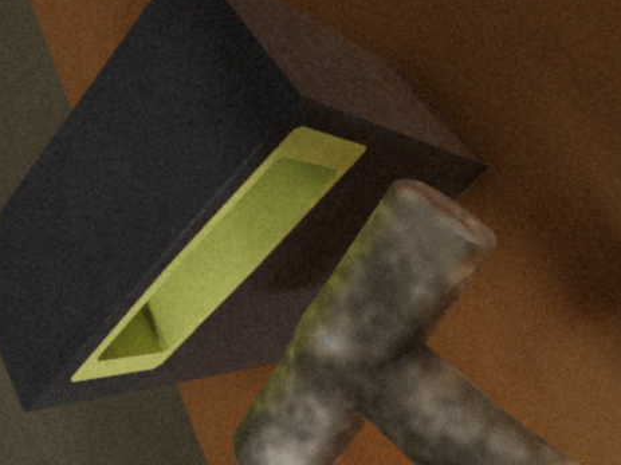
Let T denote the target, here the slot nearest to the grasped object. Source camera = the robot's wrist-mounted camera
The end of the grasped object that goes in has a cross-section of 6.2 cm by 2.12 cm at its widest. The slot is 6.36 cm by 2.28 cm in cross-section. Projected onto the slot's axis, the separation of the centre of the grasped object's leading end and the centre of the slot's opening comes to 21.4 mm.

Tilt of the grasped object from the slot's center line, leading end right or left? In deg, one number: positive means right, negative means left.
-14
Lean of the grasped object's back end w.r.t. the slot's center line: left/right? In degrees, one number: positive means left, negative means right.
-14
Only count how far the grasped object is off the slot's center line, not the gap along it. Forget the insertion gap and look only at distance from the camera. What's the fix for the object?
Move it away from the camera.
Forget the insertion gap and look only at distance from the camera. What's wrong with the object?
Too close to the camera.
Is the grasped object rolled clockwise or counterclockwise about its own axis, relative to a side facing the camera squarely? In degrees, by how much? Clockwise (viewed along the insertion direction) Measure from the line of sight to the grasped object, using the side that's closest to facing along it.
counterclockwise, 24 degrees
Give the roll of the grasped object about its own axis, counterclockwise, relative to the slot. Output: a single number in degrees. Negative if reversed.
0
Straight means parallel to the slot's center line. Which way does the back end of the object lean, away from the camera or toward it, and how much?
Toward the camera, 2 degrees.
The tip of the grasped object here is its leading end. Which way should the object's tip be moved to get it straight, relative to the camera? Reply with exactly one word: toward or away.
toward
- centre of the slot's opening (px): [214, 267]
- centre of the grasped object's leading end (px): [314, 308]
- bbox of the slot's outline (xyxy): [91, 155, 341, 362]
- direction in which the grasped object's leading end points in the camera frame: [-0.71, -0.58, 0.40]
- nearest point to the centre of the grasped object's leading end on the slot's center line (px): [265, 351]
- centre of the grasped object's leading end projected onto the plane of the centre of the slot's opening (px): [259, 224]
